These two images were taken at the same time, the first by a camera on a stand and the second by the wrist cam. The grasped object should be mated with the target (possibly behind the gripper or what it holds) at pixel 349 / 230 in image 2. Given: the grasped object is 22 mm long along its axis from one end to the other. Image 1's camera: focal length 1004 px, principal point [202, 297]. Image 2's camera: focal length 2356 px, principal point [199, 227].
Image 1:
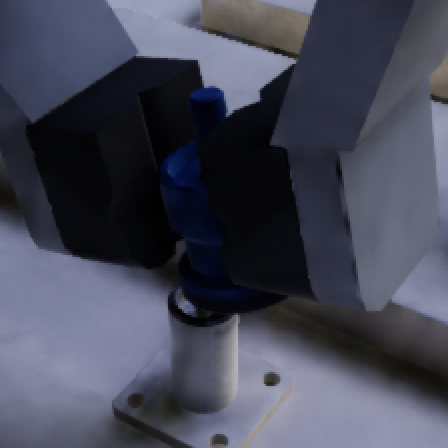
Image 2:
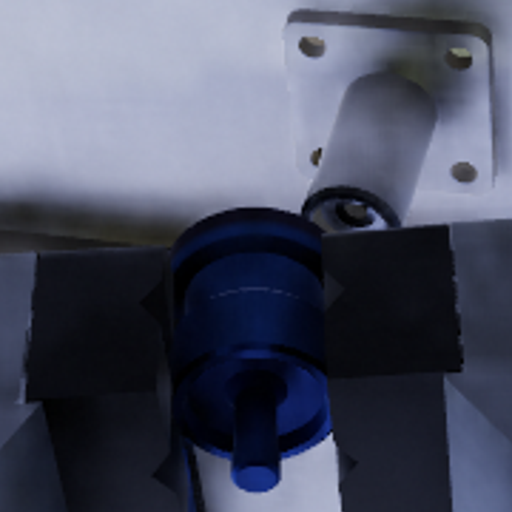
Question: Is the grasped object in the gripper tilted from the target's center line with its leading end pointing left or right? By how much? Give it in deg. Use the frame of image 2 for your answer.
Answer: left, 14°
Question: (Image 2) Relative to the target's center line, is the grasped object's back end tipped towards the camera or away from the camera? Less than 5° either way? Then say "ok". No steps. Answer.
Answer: ok
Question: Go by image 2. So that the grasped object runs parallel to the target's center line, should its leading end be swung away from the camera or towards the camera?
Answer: towards
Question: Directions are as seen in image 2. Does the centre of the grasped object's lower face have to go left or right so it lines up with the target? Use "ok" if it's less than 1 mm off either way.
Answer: right
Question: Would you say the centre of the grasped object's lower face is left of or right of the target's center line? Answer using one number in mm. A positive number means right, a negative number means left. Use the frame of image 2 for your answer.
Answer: -6.1
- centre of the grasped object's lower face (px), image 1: [245, 279]
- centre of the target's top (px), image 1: [203, 299]
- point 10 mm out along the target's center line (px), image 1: [202, 231]
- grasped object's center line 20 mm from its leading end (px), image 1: [208, 110]
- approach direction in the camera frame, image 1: [0.01, 0.75, 0.66]
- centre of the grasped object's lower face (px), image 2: [254, 269]
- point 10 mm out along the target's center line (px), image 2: [320, 316]
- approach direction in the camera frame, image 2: [0.26, -0.66, 0.70]
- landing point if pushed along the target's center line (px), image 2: [274, 215]
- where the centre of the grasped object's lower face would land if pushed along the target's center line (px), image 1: [244, 322]
